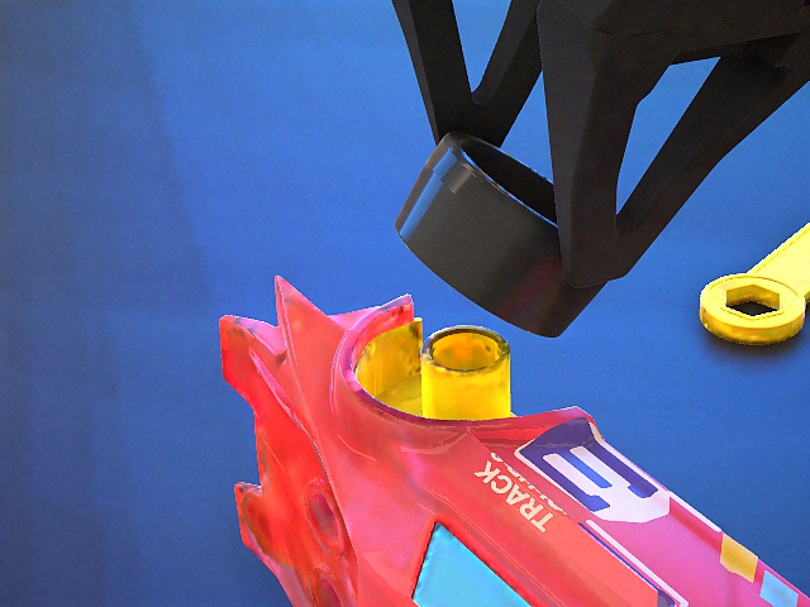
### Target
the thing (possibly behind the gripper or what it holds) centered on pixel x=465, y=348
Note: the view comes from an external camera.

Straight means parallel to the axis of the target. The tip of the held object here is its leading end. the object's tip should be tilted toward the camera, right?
no

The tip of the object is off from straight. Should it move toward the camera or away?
away

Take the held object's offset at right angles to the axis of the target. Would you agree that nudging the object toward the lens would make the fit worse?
No

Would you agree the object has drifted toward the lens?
No

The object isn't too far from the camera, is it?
Yes, it is.

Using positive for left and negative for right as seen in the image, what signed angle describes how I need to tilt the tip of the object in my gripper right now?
-34.6°

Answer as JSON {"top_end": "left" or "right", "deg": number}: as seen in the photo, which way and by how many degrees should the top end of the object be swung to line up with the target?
{"top_end": "left", "deg": 34.6}

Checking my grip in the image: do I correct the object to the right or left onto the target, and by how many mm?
Left, 3 mm

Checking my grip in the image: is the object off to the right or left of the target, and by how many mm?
Right, 3 mm

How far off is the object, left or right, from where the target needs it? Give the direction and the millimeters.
3 mm right
